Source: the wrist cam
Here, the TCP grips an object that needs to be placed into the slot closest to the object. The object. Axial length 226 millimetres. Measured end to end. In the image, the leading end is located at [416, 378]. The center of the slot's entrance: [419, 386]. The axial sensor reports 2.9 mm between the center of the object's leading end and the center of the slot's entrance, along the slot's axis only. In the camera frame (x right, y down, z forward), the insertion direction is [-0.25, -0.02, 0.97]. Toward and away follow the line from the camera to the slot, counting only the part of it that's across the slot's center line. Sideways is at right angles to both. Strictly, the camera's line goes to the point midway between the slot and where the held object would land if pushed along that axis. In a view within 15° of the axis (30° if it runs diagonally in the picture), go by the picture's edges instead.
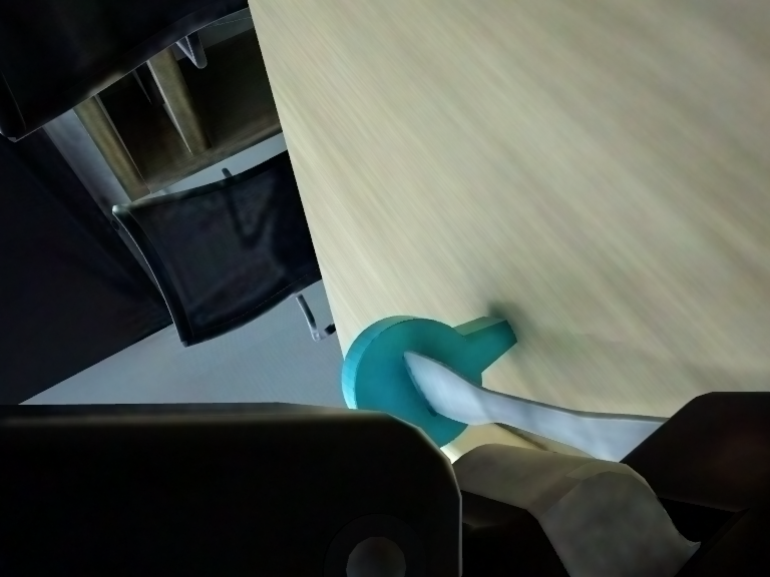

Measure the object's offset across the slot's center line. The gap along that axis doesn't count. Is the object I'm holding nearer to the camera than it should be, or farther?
It's nearer than it should be.
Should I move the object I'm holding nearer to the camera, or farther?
I should move it farther.
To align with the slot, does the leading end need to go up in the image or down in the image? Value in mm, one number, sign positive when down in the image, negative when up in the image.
1.5
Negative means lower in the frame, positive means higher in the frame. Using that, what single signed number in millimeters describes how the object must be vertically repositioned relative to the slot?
-1.5 mm
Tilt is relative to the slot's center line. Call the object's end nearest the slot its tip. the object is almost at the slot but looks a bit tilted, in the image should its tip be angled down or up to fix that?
its tip should be angled up.
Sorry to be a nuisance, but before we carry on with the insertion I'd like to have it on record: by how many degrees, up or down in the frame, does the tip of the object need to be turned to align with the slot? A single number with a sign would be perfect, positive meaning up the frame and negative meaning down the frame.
+3°
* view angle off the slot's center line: 19°
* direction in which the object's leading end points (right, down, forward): [-0.27, 0.04, 0.96]
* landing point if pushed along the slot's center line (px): [413, 377]
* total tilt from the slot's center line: 3°
